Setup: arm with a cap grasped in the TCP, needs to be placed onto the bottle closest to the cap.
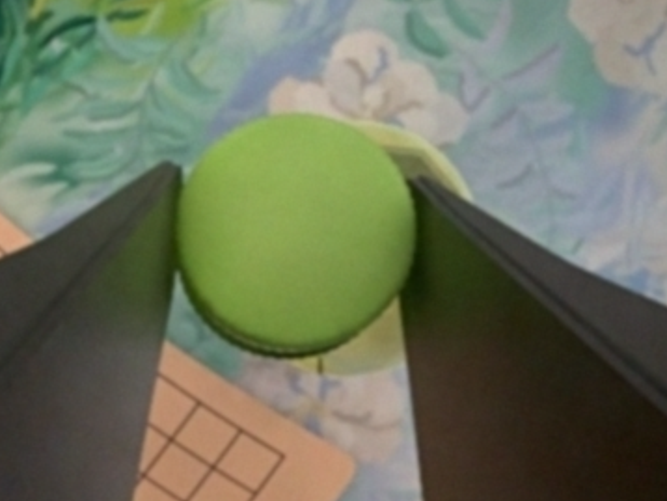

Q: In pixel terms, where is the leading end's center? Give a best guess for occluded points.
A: (288, 247)
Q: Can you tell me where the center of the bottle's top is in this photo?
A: (390, 213)
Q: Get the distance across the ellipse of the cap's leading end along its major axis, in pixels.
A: 223
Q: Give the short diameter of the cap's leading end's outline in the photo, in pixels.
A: 218
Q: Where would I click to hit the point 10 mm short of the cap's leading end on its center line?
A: (293, 238)
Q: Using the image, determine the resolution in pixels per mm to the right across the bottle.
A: 5.6
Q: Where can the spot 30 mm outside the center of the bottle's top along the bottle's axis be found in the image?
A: (430, 176)
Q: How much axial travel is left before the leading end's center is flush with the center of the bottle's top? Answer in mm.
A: Can't tell exactly when looking along the axis: probably 14 to 27 mm. A look from the side would help.
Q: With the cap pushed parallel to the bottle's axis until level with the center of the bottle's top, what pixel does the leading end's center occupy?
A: (285, 258)
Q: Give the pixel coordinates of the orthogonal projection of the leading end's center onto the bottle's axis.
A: (409, 196)
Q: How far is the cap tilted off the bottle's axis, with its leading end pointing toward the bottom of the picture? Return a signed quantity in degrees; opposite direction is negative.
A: 1
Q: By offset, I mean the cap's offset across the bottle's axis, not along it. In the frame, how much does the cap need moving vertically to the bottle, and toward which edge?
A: 7.5 mm, toward the top edge
